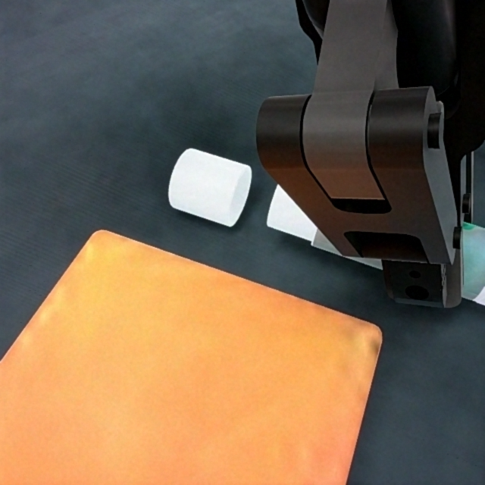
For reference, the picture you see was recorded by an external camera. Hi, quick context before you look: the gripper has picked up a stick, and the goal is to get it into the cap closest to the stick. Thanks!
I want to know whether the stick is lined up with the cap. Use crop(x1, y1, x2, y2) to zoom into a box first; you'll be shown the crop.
crop(180, 110, 310, 240)
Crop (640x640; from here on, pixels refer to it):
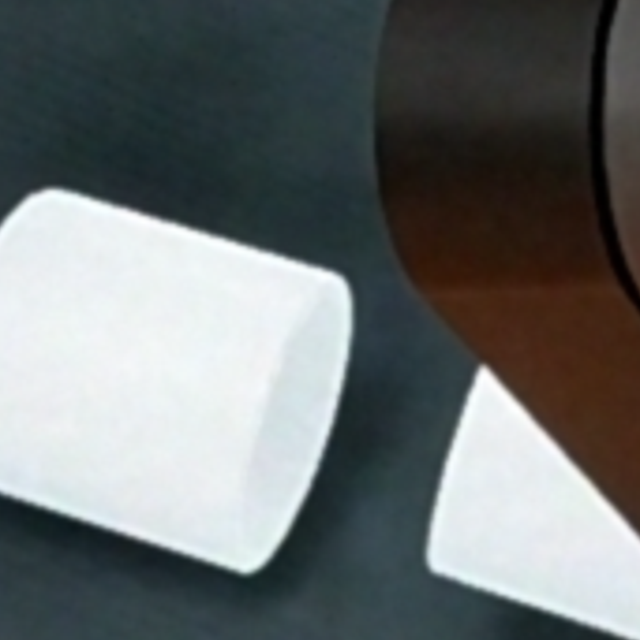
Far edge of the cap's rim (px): [324, 434]

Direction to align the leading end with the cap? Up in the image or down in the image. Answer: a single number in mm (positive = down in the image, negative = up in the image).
+4

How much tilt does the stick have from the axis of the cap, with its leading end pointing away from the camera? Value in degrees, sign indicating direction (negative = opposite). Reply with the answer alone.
-2.0

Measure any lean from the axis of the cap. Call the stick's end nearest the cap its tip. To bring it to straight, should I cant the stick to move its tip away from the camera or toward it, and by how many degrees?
Tip away from the camera, 2.0°
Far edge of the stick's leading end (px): [494, 440]

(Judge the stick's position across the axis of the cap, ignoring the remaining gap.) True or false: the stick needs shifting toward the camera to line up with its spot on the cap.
False

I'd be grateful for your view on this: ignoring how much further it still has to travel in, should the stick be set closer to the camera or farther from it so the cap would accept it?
farther

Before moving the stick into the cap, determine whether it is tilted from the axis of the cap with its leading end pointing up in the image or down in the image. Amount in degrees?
Up, 0.6°
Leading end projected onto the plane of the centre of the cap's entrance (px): [271, 368]
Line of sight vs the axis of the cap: 76.4°
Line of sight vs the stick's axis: 82.3°
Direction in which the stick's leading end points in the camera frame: [-0.93, -0.33, 0.17]
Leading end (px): [477, 433]
